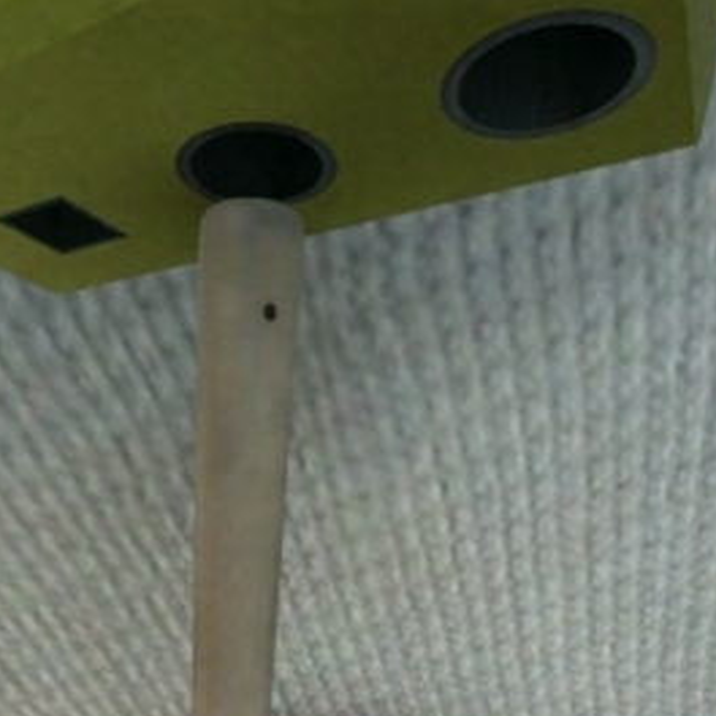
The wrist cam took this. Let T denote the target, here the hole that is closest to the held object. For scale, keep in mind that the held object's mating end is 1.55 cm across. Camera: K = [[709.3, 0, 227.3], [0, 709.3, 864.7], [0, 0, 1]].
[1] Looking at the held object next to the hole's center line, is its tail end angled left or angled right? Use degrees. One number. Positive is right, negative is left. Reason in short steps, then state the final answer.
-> Leading end at [252, 210]
50 mm back along its center line: [237, 577]
If it were straight, that would be at [239, 579]
The difference has a component of 2.6 px left
At about 5.67 px/mm, that's 2.6 / 5.67 = 0.5 mm
Its tail end leans asin(0.5 / 50) = 1° that way, so its leading end points right
Answer: -1

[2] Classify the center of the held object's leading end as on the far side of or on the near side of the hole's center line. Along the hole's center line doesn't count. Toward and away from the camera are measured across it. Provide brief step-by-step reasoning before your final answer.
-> Leading end at [252, 210], hole at [256, 169]
Gap along the axis ≈ 2.9 mm
Pushed straight in, it lands at [253, 184]
Its miss has a component of 15.5 px to the far side
Scale that way ≈ 3.66 px/mm
Offset = 15.5 / 3.66 = 4.2 mm
Answer: far side

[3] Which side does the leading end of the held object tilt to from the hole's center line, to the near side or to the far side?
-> near side
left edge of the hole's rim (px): [188, 167]
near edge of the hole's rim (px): [258, 129]
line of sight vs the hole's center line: 68°
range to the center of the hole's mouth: 13.8 cm
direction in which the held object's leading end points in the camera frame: [0.04, -0.88, -0.48]
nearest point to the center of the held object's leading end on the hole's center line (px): [255, 196]
